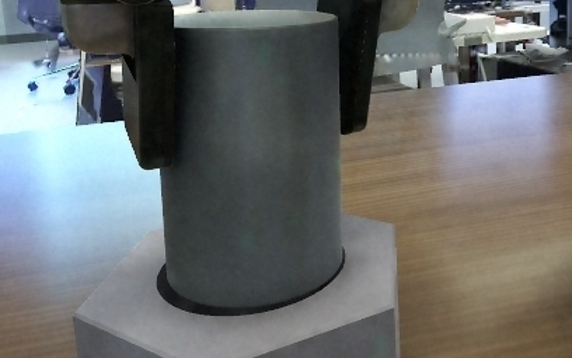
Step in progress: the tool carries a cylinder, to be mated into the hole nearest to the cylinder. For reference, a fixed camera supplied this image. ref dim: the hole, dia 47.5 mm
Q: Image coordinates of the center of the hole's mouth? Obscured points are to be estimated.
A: x=253, y=262
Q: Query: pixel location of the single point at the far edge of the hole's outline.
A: x=251, y=224
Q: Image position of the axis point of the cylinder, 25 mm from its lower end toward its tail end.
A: x=253, y=166
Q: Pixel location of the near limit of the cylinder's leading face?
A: x=261, y=307
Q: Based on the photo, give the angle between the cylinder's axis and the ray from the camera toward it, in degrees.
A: 63
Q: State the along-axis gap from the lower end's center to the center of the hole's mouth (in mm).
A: 2
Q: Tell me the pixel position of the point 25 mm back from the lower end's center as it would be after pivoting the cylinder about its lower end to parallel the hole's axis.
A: x=249, y=166
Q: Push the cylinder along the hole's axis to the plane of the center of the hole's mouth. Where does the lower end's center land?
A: x=257, y=266
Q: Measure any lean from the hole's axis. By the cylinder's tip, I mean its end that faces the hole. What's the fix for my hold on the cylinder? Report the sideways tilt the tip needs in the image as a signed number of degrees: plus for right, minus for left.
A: 2°
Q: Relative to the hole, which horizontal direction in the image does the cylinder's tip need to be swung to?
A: Right
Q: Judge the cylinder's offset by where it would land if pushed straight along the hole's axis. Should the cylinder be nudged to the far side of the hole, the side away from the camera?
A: Yes
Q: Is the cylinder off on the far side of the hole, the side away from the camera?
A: No
